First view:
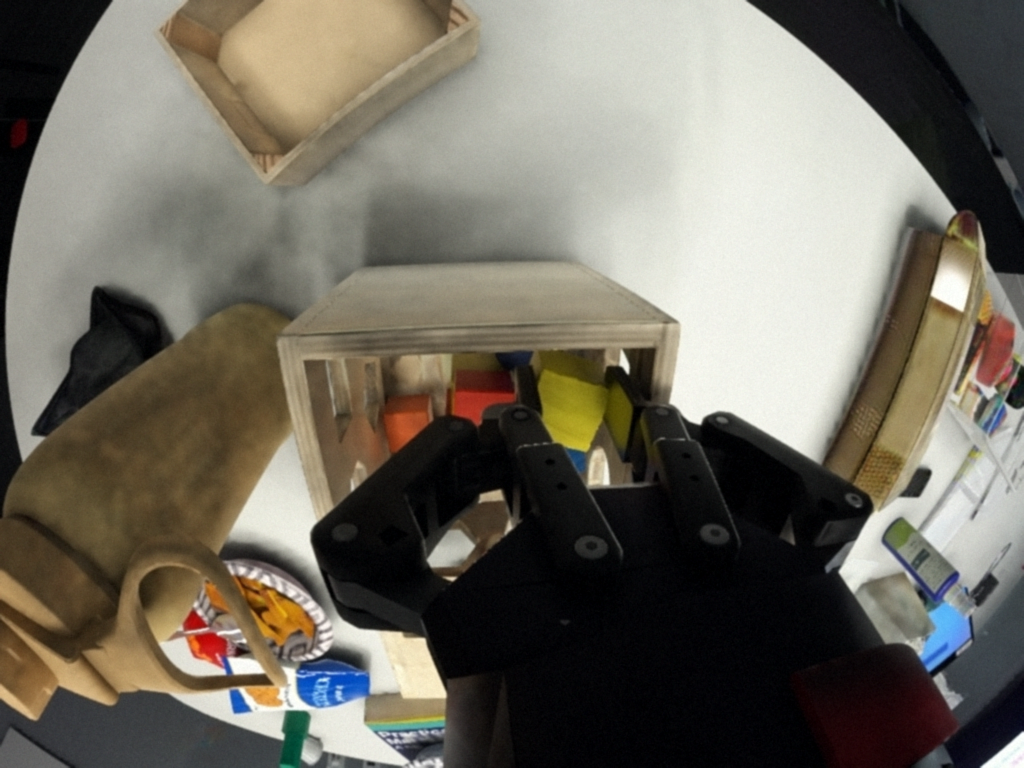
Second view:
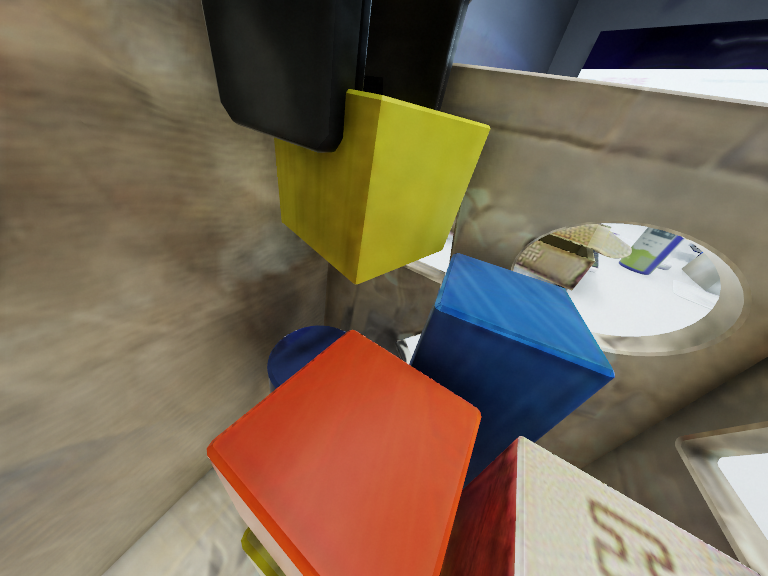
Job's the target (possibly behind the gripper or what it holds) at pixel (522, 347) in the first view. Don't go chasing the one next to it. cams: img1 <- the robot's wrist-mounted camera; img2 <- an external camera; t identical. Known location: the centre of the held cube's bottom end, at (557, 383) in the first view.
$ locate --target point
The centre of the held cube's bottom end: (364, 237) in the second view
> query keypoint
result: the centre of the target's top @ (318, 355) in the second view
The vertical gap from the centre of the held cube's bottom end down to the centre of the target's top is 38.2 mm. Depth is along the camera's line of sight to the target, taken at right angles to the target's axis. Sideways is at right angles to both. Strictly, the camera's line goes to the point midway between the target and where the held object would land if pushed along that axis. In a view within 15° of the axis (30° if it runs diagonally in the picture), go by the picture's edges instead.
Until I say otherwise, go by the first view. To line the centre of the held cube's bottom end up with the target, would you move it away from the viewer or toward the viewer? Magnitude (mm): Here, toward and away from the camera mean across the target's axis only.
Toward, 8 mm

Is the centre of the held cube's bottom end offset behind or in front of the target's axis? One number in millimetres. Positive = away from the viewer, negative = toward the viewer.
8

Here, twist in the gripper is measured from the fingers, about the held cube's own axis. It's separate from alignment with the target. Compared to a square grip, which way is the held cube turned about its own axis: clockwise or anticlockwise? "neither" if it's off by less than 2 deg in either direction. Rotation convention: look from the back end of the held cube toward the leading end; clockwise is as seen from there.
Clockwise

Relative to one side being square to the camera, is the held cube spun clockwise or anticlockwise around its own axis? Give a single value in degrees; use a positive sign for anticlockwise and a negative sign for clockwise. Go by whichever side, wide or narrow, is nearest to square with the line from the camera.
-36

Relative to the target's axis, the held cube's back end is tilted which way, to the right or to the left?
Left

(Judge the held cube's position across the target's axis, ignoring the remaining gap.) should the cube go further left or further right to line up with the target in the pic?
further left
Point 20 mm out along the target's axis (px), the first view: (528, 360)
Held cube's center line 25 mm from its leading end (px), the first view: (565, 410)
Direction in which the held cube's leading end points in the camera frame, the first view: [-0.04, -0.42, 0.91]
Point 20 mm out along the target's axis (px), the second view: (321, 306)
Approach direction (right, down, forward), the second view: [-0.19, 0.82, 0.54]
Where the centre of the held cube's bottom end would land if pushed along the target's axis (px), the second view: (348, 342)
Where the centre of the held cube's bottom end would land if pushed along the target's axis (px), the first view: (542, 353)

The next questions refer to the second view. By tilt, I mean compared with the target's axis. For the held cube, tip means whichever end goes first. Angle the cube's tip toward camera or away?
toward
